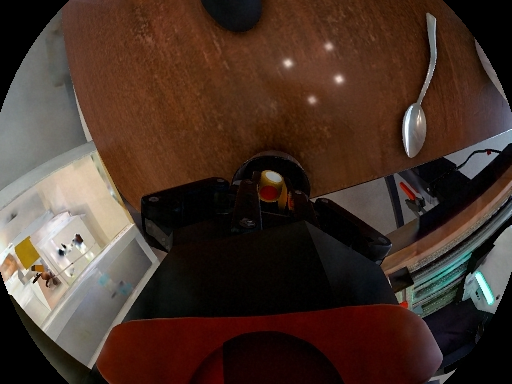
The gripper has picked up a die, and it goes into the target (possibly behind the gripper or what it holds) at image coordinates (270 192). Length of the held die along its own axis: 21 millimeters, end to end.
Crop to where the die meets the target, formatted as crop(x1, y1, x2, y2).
crop(170, 80, 380, 290)
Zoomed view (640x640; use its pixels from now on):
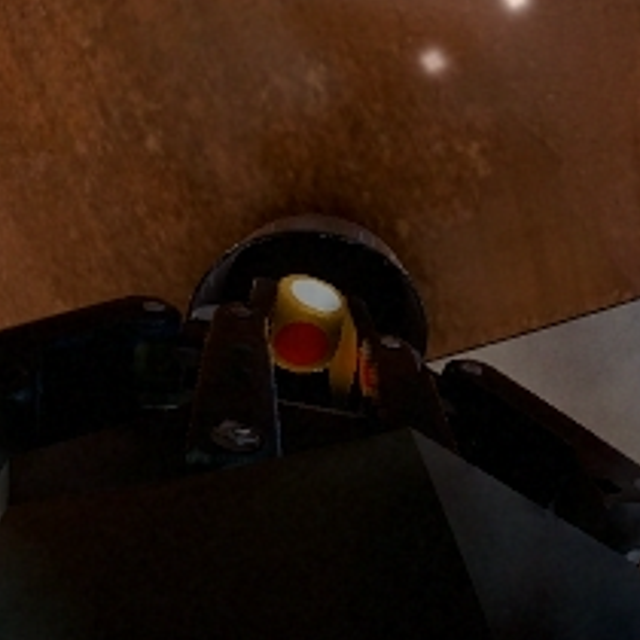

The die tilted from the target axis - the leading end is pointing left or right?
left

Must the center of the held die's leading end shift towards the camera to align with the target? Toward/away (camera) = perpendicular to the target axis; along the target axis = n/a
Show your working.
Leading end at x=304, y=304, target at x=304, y=342
Gap along the axis ≈ 14.2 mm
Pushed straight in, it lands at x=309, y=286
Its miss has a component of 54.6 px towards the camera
Scale that way ≈ 2.64 px/mm
Offset = 54.6 / 2.64 = 20.7 mm
=> no
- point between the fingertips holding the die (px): x=303, y=318
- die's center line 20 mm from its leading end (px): x=301, y=341
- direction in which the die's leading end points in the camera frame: [0.10, -0.56, 0.82]
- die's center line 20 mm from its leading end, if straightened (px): x=297, y=334
